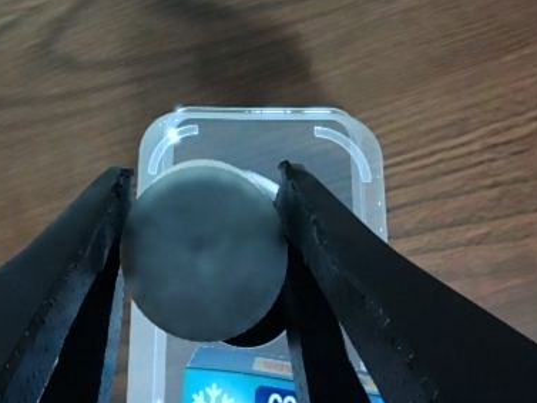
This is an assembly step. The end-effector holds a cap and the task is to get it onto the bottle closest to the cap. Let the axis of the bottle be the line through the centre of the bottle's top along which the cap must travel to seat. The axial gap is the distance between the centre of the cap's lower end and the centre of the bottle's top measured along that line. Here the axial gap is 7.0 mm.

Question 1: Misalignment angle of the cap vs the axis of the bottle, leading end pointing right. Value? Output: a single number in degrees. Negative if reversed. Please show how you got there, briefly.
Leading end at (203,233)
10 mm back along its center line: (203,245)
If it were straight, that would be at (195,243)
The difference has a component of 7.5 px right
At about 5.3 px/mm, that's 7.5 / 5.3 = 1.4 mm
Its tail end leans asin(1.4 / 10) = 8° that way, so its leading end points left
Answer: -8
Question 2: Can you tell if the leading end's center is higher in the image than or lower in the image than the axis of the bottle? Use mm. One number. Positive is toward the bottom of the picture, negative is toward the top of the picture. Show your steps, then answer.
Leading end at (203,233), bottle at (241,286)
Gap along the axis ≈ 7.0 mm
Pushed straight on, it lands at (208,228)
Its miss has a component of 57.6 px toward the top of the picture
Scale that way ≈ 4.84 px/mm
Offset = 57.6 / 4.84 = 11.9 mm
Answer: -11.9
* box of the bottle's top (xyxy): [184, 226, 300, 350]
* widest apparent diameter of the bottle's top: 127 px
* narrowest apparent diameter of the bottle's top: 114 px
